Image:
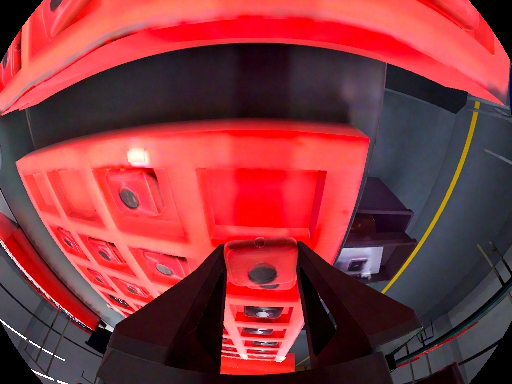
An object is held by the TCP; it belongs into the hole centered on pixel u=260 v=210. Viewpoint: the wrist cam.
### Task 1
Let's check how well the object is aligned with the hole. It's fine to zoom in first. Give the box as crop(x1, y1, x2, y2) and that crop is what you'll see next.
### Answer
crop(130, 90, 390, 350)
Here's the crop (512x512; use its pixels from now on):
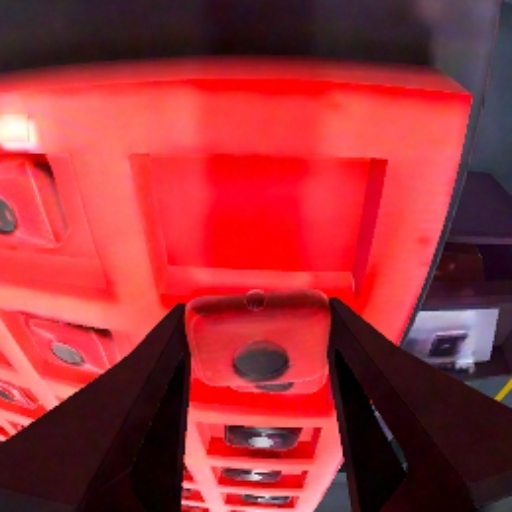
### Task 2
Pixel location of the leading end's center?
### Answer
(258, 332)
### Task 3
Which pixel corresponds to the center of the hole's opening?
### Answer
(256, 237)
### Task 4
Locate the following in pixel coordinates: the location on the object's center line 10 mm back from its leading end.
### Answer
(260, 357)
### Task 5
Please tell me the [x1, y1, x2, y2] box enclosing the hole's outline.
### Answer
[127, 152, 388, 301]
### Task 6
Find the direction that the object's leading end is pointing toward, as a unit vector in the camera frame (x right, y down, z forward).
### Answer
[-0.02, -0.45, 0.89]
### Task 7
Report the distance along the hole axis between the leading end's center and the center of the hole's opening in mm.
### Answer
5.9 mm
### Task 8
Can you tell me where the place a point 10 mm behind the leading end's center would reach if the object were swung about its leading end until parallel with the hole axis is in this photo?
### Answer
(256, 359)
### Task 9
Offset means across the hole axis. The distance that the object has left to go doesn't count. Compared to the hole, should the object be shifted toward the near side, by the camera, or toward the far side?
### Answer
Toward the near side, 32.1 mm.
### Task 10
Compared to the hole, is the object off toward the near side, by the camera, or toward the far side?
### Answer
Toward the far side, 32.1 mm.
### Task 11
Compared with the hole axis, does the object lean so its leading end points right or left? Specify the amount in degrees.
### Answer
5° left
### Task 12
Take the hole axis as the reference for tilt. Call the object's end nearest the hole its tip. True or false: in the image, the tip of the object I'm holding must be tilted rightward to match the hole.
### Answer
True
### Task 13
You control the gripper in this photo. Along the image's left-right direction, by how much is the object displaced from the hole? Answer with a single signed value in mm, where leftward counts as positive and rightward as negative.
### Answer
-2.8 mm
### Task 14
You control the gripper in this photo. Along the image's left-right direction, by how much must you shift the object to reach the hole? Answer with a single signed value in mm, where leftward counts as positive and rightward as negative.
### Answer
+2.8 mm
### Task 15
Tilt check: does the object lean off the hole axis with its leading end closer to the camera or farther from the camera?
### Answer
Farther
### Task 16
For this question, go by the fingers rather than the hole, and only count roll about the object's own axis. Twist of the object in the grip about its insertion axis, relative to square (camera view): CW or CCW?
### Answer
CCW
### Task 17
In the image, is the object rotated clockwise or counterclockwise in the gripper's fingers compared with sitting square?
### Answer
counterclockwise
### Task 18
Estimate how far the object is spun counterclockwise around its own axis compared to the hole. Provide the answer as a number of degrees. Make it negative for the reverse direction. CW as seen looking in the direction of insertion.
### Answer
+4
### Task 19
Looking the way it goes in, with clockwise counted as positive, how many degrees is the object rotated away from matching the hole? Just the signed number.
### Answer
-4
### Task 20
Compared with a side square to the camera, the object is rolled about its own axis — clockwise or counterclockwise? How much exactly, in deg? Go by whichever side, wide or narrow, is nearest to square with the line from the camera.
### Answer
1° counterclockwise
